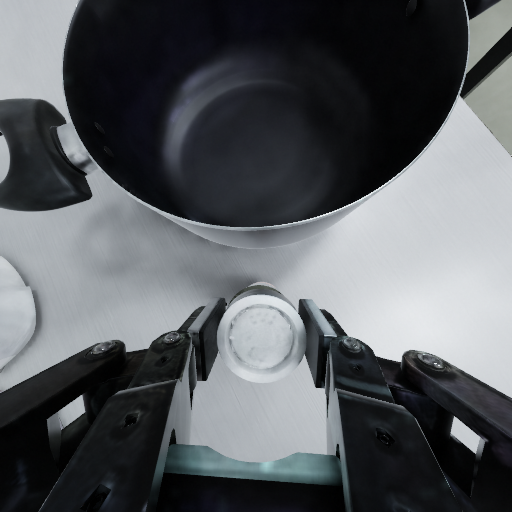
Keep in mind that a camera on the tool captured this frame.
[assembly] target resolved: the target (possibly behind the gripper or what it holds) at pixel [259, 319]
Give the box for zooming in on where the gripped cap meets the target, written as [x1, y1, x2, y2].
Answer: [170, 260, 310, 400]
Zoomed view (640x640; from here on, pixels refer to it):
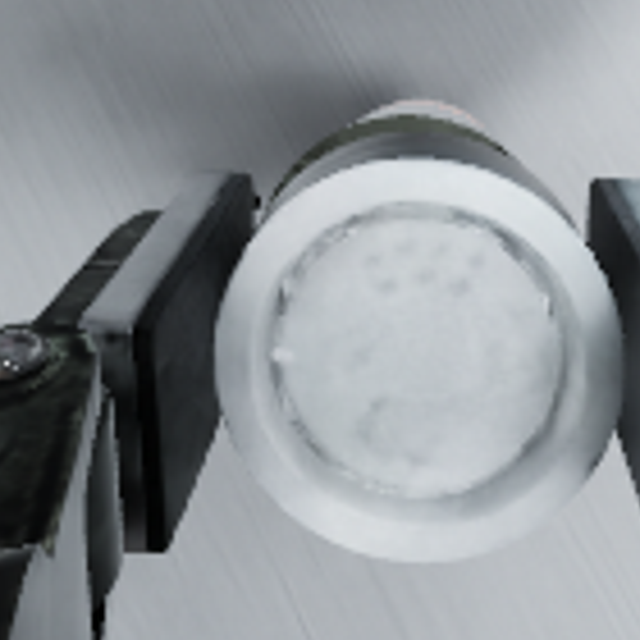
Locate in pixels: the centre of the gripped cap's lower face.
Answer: [417, 307]
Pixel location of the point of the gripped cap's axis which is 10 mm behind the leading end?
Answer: [416, 351]
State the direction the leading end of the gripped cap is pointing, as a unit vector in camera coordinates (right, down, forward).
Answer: [0.04, -0.05, 1.00]
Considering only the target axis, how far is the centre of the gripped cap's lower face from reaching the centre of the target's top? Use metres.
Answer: Can't tell exactly from nearly end-on: probably 0.007 to 0.019 m. A side view would settle it.
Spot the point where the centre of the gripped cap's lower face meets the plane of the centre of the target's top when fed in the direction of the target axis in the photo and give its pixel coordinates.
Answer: [420, 281]
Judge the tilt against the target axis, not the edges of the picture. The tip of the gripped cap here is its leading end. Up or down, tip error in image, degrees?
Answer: Up 9°
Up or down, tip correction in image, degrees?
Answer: Down 9°
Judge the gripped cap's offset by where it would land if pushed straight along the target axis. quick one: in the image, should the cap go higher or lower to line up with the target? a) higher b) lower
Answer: a
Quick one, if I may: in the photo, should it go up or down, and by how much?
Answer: Up, 1 mm
